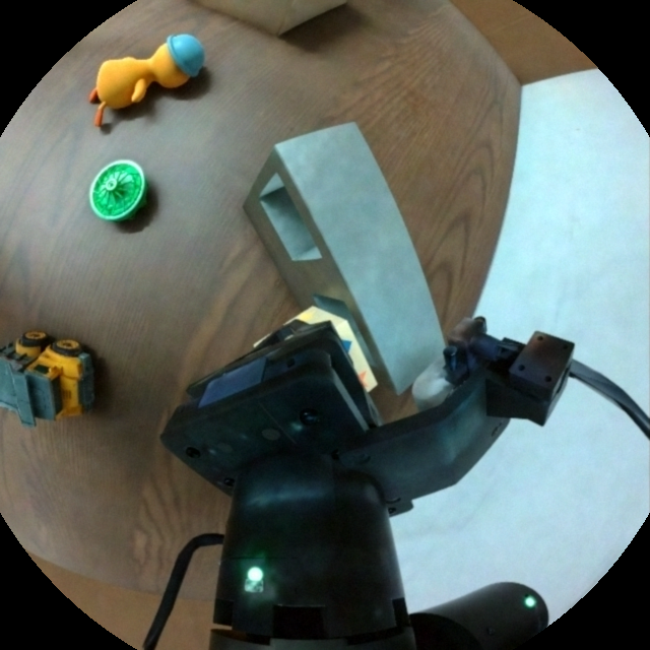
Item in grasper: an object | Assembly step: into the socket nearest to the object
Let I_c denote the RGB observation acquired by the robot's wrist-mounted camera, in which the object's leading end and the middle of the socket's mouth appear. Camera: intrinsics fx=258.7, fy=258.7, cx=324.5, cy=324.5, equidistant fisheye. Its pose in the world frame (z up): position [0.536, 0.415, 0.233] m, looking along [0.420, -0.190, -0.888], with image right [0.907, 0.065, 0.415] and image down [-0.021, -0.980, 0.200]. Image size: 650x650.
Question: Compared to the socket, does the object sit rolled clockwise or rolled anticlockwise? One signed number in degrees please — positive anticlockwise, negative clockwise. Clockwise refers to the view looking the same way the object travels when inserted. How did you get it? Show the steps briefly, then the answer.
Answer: Across its leading end, its midline runs from [328, 311] to [358, 370]
Matched to the socket, that would run from [327, 311] to [358, 370]
So it's rolled about 1° clockwise
Answer: -1
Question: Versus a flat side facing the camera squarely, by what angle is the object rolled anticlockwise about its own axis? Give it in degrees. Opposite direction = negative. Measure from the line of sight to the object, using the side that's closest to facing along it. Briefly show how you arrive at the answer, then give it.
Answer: Across its leading end, its midline runs from [328, 311] to [358, 370]
Square to the camera, that would run from [322, 312] to [366, 373]
So it's rolled about 30° clockwise
Answer: -30
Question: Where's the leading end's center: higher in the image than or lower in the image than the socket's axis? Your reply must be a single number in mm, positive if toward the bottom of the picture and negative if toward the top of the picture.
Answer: 8.6
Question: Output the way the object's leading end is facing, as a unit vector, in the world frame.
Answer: [0.84, 0.54, 0.02]
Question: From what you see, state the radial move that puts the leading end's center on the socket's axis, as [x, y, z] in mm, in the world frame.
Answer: [-3.3, 5.0, -7.0]
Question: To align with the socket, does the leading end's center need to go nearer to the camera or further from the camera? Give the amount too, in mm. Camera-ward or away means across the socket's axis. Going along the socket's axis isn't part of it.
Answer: Hard to tell from this view: somewhere between 2.0 mm nearer and 8.0 mm further. I'd look again from closer, or from another side.
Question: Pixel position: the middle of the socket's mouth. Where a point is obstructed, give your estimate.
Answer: [342, 328]
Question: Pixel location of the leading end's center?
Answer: [344, 342]
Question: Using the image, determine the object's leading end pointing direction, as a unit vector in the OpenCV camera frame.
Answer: [0.80, -0.55, 0.23]
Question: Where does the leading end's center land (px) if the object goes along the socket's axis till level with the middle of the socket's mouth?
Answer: [350, 338]
